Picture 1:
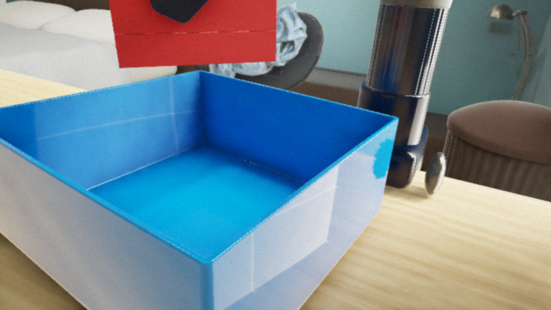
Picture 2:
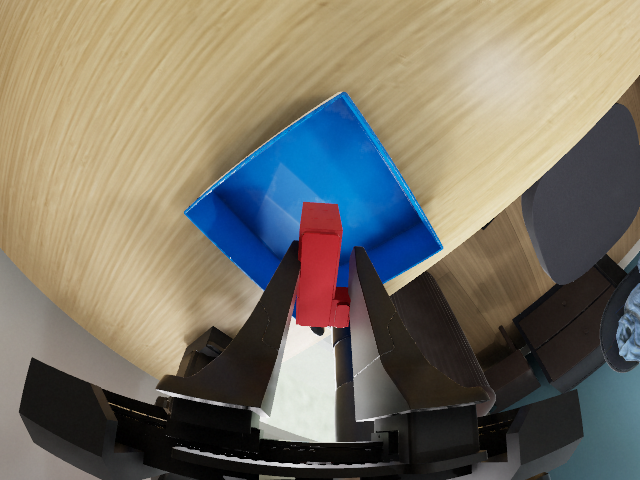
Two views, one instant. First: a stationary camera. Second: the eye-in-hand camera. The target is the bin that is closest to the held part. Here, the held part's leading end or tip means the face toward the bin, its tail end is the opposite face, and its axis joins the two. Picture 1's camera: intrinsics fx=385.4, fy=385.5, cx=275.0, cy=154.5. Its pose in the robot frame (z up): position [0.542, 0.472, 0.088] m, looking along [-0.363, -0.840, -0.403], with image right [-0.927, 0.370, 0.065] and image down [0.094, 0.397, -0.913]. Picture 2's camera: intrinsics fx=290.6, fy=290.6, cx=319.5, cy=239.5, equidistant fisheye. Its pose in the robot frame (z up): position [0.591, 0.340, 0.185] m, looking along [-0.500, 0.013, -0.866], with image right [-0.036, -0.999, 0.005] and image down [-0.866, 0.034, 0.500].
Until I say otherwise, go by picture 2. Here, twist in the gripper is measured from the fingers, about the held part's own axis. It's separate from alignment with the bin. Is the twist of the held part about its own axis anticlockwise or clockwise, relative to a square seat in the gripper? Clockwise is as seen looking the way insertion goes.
anticlockwise
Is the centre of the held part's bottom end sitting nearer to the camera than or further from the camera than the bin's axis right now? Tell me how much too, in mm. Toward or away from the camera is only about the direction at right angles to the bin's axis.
0 mm
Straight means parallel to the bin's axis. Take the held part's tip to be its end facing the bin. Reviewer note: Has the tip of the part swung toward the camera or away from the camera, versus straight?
The tip has swung 3.2° away from the camera.
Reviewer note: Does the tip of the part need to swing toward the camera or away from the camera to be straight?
The tip needs to swing 3.2° toward the camera.
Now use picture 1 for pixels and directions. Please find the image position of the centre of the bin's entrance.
[200, 116]
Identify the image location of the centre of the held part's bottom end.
[199, 59]
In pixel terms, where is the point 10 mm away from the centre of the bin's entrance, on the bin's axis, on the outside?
[200, 88]
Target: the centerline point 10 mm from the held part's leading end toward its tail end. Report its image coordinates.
[196, 27]
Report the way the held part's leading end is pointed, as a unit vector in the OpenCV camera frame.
[-0.01, 0.91, 0.42]
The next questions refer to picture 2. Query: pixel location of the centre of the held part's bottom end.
[316, 248]
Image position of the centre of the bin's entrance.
[317, 230]
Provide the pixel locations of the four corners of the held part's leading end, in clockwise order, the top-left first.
[303, 201], [337, 203], [328, 289], [298, 287]
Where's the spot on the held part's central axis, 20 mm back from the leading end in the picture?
[316, 271]
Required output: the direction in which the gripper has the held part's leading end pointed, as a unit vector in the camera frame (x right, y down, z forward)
[-0.01, -0.45, 0.89]
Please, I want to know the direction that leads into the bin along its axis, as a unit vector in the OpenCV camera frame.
[-0.01, -0.50, 0.87]
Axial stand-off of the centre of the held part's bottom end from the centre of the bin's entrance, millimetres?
20 mm
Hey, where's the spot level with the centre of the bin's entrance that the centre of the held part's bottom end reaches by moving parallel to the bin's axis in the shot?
[317, 229]
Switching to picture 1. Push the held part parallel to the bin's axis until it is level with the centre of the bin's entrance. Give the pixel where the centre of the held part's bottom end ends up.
[200, 117]
